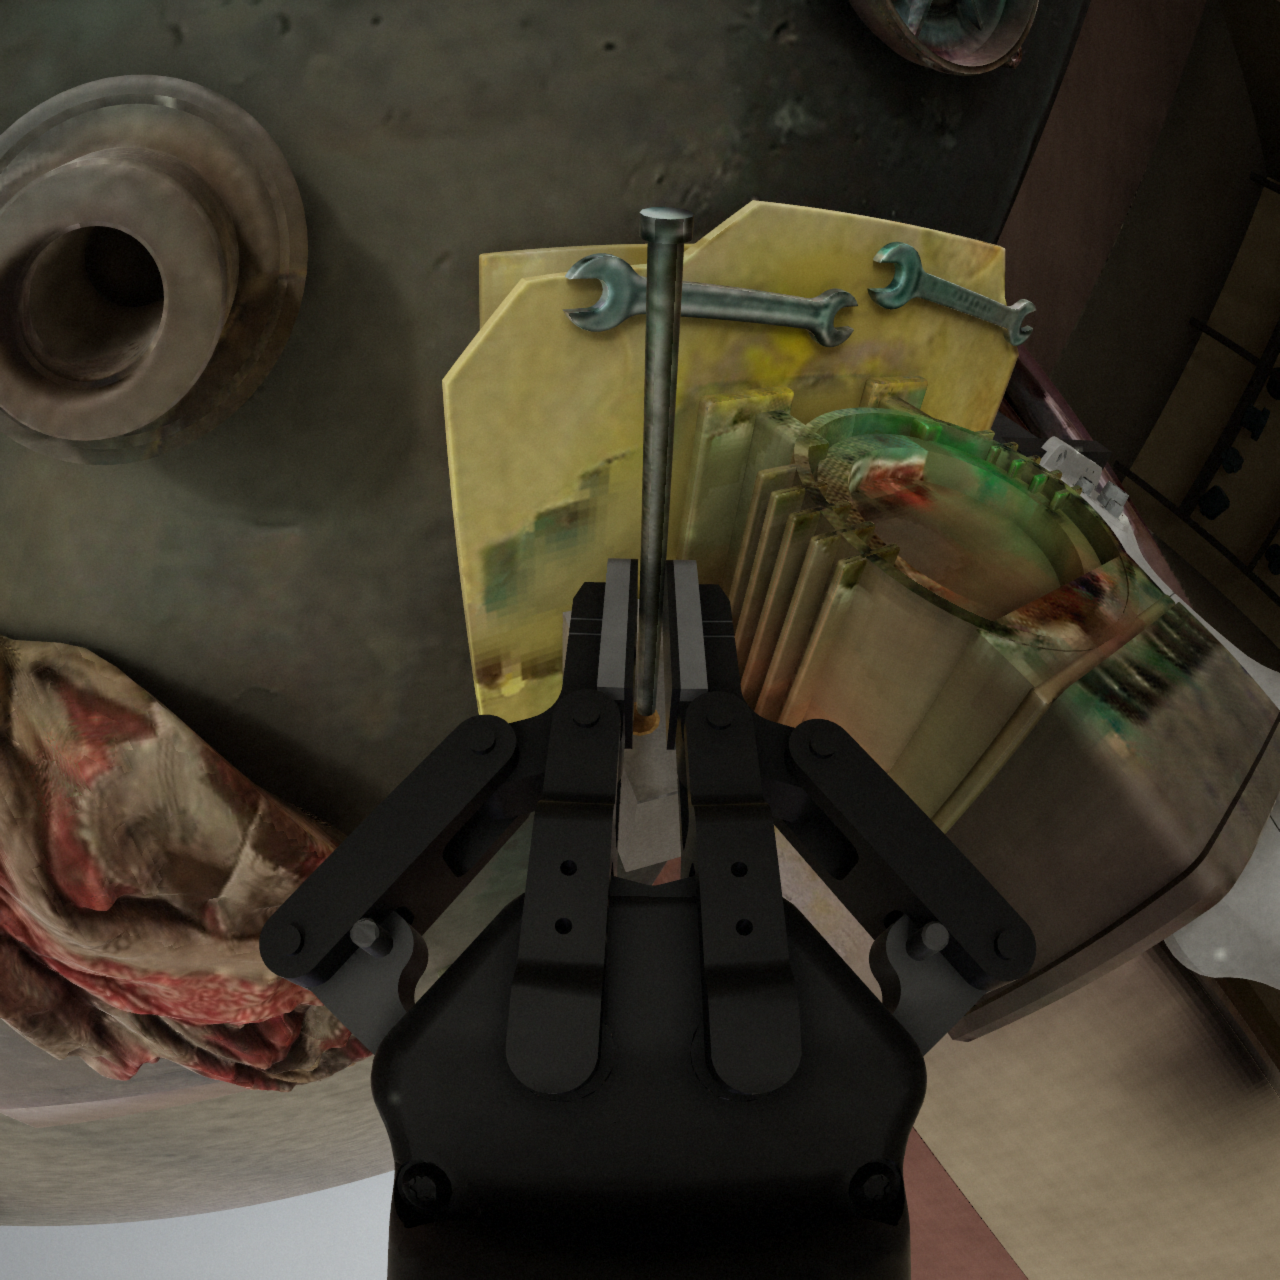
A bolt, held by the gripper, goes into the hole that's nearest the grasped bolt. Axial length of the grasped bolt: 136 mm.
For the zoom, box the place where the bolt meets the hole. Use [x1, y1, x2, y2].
[570, 640, 720, 790]
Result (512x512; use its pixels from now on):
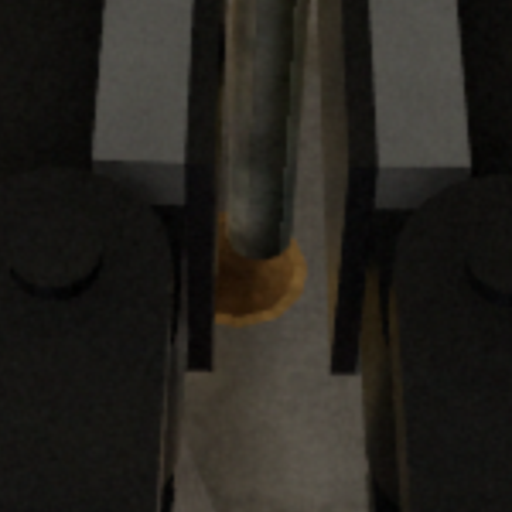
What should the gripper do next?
Tilt the bolt's back end 3.2° right and 6.0° away from the camera, pivoting on its leading end. Shift the bolt 2 mm left and 2 mm towards the camera. Then push it straight in.
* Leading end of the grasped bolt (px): [260, 232]
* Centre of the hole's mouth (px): [234, 268]
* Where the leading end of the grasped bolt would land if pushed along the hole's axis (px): [256, 254]
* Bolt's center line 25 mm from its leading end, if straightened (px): [289, 32]
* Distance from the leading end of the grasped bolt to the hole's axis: 3 mm
